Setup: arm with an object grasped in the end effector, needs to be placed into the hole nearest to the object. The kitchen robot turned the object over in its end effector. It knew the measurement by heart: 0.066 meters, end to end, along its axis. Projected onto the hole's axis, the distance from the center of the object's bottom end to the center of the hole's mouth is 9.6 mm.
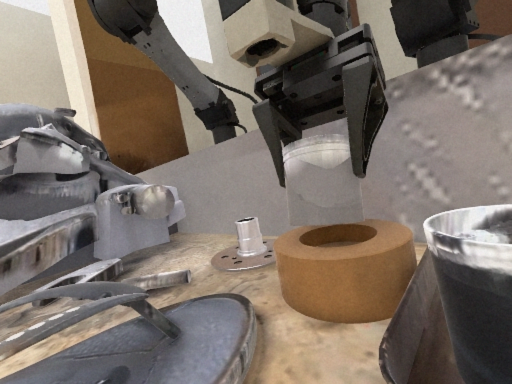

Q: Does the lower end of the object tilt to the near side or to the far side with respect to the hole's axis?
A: near side
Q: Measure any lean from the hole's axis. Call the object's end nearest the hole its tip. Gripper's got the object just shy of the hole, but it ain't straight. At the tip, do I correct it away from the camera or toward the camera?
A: Away
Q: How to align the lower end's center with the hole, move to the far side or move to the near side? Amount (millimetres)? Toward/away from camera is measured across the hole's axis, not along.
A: Hard to tell from this view: somewhere between 9 mm to the near side and 3 mm to the far side. I'd look again from closer, or from another side.
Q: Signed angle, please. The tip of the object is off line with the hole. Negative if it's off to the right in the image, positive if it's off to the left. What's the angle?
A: 3°
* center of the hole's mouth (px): [336, 234]
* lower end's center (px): [325, 223]
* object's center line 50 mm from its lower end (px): [319, 161]
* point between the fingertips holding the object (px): [319, 182]
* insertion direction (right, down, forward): [0.18, 0.98, 0.06]
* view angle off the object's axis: 88°
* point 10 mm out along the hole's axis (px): [334, 222]
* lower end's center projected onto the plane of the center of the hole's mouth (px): [327, 234]
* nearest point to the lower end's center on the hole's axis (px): [334, 222]
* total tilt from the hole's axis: 11°
